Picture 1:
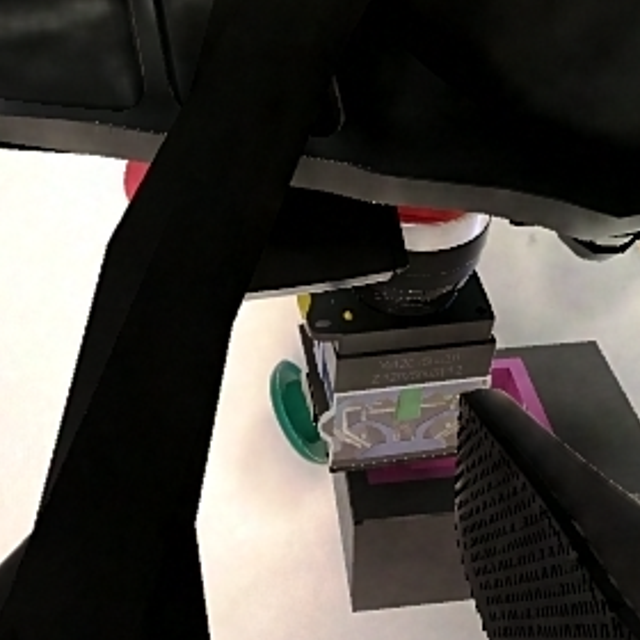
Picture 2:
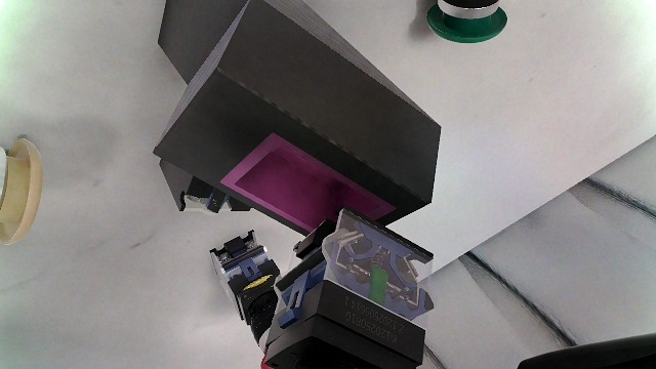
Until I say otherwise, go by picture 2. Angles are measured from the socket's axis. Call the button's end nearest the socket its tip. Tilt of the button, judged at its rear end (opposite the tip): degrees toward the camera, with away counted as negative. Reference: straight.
6°
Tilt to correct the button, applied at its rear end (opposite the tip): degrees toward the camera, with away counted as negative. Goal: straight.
-6°
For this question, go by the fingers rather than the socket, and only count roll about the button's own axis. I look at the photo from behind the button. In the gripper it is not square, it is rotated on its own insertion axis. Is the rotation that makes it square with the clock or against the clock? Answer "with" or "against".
against
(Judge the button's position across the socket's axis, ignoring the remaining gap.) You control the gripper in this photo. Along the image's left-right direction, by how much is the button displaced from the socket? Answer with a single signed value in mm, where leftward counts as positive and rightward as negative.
-21.1 mm
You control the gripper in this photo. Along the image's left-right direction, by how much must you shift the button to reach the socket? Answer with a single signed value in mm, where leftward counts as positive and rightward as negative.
+21.1 mm
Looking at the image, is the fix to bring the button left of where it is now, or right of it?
The fix is to bring it left.
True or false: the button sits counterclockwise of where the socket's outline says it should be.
True.
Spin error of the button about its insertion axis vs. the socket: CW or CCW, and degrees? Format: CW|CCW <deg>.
CCW 4
